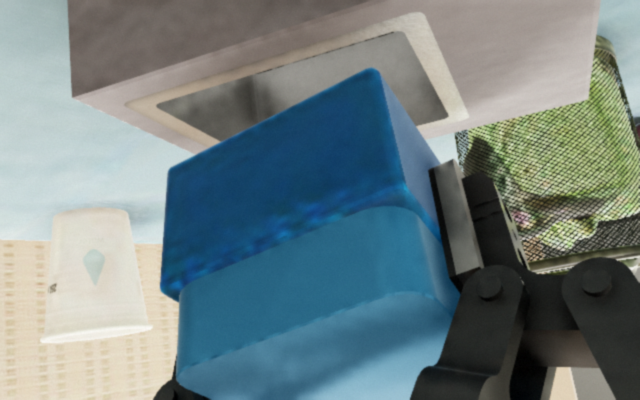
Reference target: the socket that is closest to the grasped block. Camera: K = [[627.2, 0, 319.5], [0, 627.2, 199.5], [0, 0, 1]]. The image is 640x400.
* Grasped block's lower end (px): (323, 182)
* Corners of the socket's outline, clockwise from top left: (152, 105), (402, 28), (450, 117), (264, 164)
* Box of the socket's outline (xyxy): [152, 28, 450, 164]
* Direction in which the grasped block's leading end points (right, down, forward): [-0.10, -0.78, 0.61]
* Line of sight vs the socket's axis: 68.2°
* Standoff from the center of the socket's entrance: 21.3 mm
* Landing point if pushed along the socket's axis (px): (313, 113)
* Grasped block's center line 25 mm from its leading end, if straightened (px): (336, 268)
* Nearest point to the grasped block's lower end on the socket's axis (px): (327, 181)

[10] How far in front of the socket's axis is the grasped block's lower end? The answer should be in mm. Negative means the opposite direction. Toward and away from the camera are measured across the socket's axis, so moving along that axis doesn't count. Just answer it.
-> -0.5

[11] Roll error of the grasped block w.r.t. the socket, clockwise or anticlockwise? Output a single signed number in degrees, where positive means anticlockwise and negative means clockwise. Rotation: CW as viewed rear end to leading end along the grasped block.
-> 6.3

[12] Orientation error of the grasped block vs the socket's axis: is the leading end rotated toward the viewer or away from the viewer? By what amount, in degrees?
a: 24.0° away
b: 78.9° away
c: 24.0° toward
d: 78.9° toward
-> a

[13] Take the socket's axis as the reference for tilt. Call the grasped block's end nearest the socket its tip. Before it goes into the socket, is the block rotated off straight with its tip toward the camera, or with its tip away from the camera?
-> It's rotated with its tip away from the camera.

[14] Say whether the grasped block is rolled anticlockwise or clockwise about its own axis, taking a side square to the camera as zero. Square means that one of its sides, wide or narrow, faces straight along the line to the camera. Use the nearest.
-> Anticlockwise
